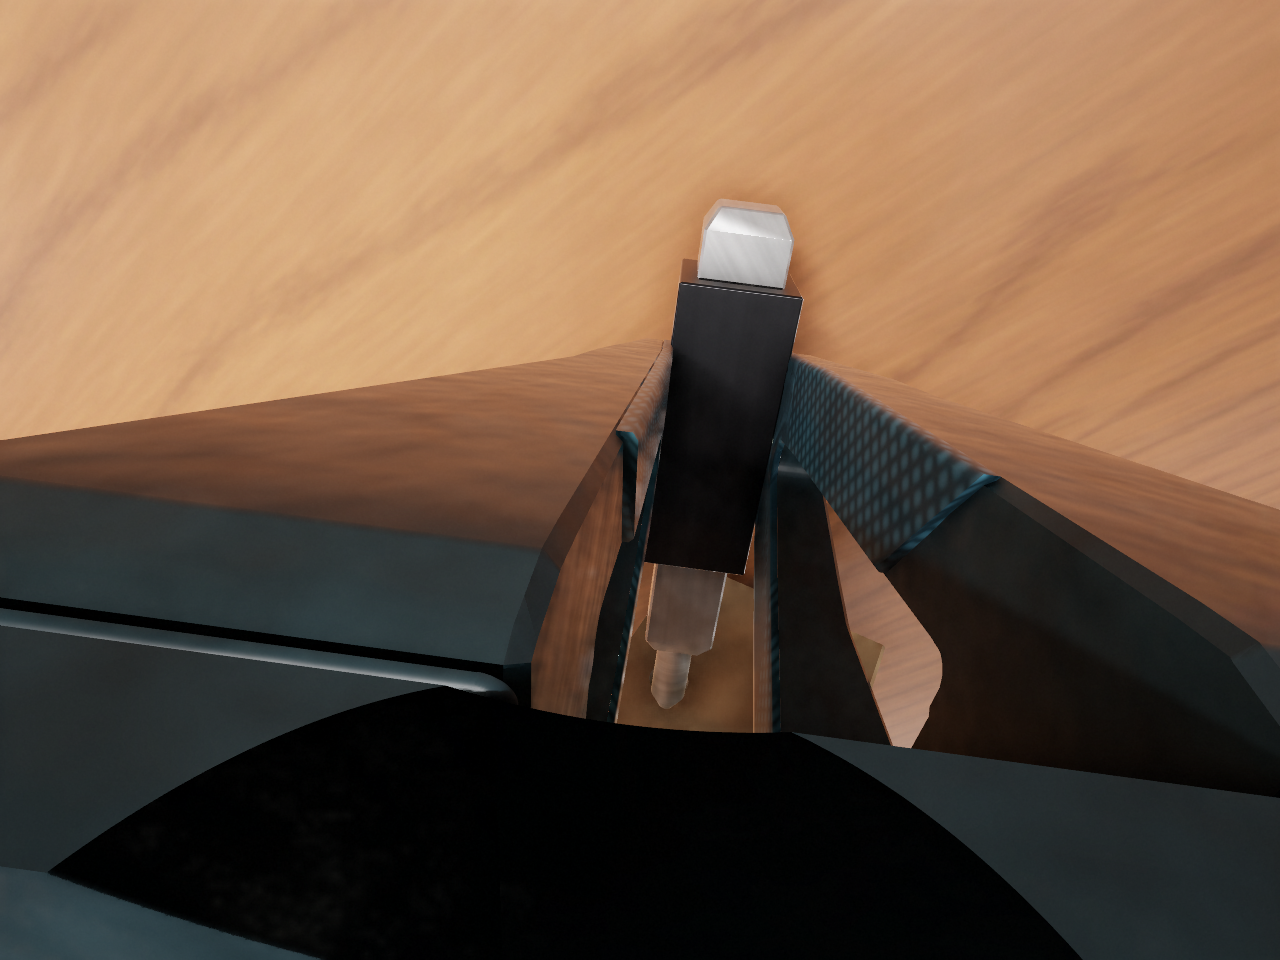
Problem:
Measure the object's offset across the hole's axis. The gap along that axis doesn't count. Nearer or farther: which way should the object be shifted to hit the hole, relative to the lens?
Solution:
Farther
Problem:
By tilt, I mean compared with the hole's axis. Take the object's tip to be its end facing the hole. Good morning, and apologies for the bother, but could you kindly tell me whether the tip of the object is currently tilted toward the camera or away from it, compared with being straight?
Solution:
Toward
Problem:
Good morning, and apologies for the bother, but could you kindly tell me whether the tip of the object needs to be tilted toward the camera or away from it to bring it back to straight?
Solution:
Away
